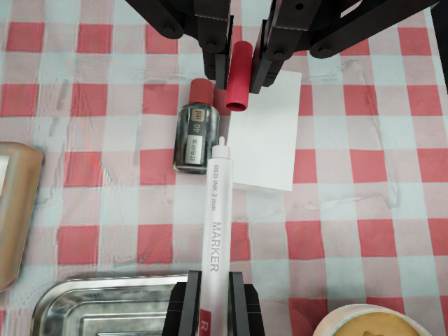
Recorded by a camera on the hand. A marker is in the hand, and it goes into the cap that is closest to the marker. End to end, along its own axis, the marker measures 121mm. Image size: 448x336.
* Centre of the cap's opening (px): (235, 107)
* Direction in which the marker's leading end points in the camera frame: [0.05, -0.98, 0.19]
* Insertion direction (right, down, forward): [0.12, -0.98, 0.17]
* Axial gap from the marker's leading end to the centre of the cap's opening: 19.1 mm

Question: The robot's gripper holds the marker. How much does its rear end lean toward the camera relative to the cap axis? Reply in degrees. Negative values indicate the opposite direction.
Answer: 1
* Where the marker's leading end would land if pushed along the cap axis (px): (225, 105)

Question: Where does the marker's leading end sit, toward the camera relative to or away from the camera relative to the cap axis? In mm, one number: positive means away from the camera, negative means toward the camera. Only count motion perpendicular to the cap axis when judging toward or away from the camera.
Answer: -0.1

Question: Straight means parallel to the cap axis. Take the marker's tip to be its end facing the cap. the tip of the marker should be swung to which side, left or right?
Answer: right

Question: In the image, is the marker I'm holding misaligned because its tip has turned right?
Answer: No
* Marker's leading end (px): (222, 136)
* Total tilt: 4°
